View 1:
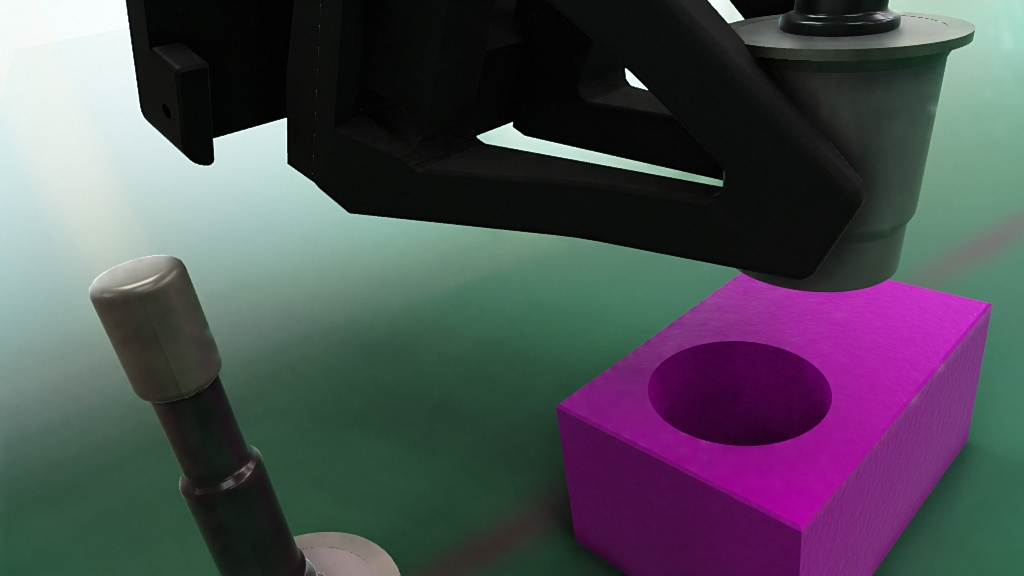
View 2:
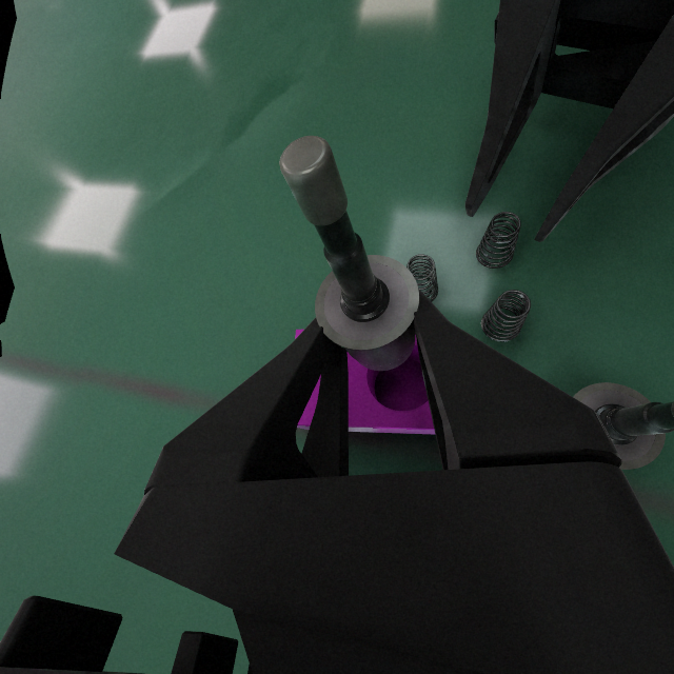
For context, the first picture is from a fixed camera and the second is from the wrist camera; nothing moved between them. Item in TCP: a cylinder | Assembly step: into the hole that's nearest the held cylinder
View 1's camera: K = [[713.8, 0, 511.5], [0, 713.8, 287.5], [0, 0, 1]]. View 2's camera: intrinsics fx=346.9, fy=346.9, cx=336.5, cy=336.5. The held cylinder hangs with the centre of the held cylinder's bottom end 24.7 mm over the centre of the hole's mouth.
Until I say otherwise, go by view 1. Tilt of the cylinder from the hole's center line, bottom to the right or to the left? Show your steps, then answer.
Bottom at [807, 255]
30 mm back along its center line: [834, 48]
If it were straight, that would be at [817, 49]
The difference has a component of 17.4 px to the right
At about 8.33 px/mm, that's 17.4 / 8.33 = 2.1 mm
Its top leans asin(2.1 / 30) = 4° that way, so its bottom points to the left
=> left
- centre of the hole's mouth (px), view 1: [736, 387]
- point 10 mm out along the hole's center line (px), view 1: [736, 338]
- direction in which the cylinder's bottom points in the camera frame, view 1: [0.07, 0.88, 0.46]
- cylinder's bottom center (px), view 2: [381, 339]
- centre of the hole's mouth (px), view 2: [401, 375]
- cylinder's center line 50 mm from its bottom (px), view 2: [351, 267]
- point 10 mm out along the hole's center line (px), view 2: [400, 370]
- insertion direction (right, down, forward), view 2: [0.22, 0.31, 0.92]
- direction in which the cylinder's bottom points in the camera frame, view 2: [0.26, 0.36, 0.89]
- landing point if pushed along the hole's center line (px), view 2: [387, 356]
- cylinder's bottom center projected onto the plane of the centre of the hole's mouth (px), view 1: [801, 388]

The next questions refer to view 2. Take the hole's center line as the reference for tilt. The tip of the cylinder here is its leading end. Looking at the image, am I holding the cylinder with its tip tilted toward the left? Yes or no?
No
